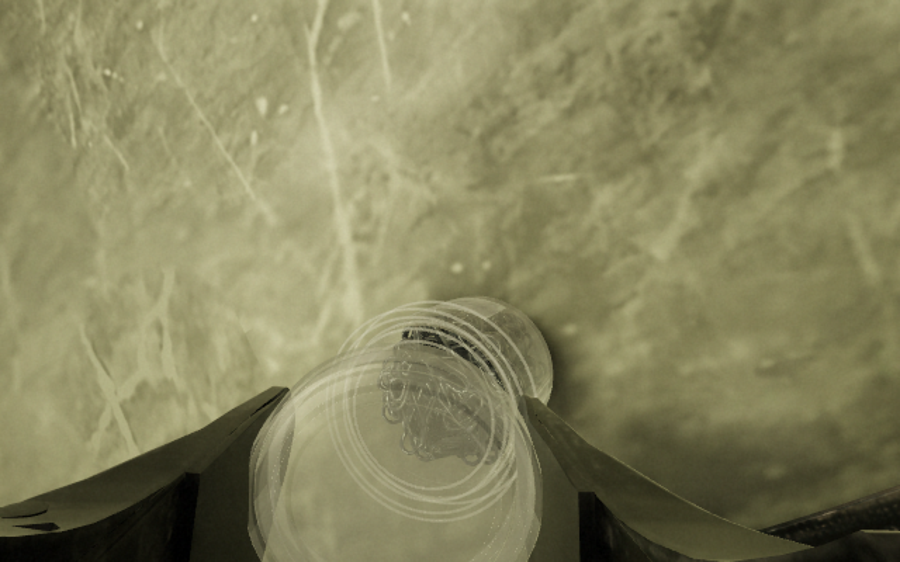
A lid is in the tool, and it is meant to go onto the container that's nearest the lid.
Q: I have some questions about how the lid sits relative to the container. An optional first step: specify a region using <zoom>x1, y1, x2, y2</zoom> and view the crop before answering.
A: <zoom>300, 102, 760, 562</zoom>
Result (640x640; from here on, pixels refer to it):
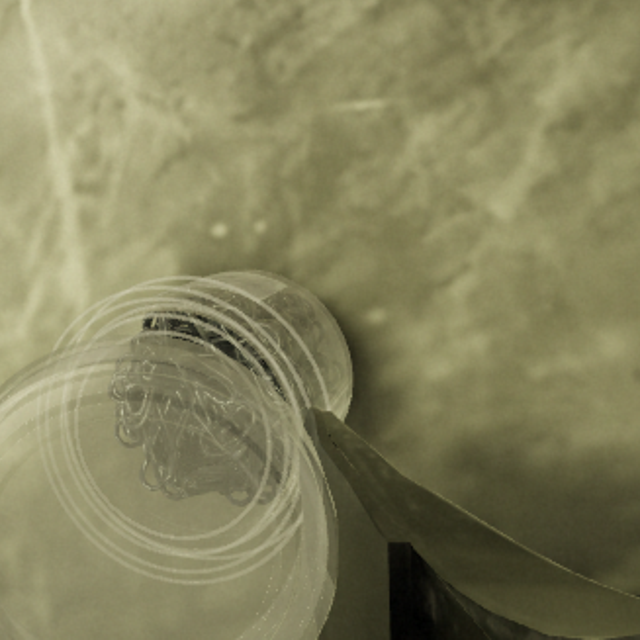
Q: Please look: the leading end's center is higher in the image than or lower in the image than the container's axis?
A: Lower
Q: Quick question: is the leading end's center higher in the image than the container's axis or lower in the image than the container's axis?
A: Lower
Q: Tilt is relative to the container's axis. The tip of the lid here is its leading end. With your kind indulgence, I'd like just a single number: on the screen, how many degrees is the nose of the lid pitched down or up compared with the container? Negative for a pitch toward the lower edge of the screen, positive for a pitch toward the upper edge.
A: +3°
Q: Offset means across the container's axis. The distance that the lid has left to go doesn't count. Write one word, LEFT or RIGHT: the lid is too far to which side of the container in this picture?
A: RIGHT
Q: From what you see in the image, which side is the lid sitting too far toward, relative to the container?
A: The right
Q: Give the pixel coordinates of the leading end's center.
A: [137, 517]
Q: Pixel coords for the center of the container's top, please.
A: [166, 437]
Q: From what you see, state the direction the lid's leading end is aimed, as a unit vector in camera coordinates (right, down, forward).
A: [-0.01, -0.16, 0.99]
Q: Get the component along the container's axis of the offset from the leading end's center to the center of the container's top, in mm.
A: 30.8 mm
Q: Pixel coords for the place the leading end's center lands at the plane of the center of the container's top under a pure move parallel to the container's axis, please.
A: [207, 451]
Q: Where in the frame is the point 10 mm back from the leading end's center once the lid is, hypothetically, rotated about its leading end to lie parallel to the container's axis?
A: [107, 546]
